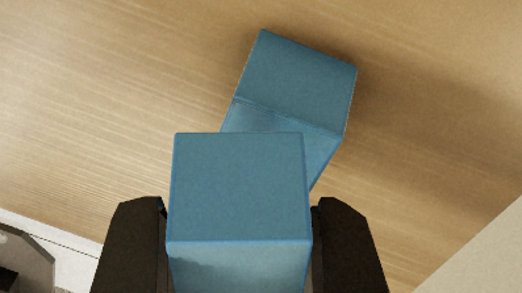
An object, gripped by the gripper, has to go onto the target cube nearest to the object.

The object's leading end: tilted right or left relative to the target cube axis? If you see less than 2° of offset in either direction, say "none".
left
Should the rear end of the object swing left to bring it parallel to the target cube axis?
yes
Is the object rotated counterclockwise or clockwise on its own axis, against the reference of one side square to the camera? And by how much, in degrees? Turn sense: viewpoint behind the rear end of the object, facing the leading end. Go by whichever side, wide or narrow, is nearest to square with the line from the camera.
clockwise, 0.2°
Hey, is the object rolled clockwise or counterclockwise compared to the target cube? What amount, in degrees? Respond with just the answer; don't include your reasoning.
counterclockwise, 14.5°
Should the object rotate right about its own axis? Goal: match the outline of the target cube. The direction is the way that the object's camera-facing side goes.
yes
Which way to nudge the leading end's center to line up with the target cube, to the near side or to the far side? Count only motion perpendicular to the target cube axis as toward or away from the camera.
far side
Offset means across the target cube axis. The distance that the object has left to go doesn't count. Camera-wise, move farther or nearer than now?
Farther
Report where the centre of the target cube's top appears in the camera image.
(270, 154)
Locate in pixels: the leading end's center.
(239, 169)
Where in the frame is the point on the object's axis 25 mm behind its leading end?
(240, 262)
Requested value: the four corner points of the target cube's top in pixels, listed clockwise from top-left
(230, 95), (345, 139), (304, 204), (204, 167)
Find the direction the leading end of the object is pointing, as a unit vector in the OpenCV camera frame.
[-0.03, -0.79, 0.62]
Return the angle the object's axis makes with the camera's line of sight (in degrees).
52.4°
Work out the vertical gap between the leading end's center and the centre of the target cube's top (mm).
14 mm
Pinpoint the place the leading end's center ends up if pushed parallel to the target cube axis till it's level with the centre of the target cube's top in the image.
(253, 127)
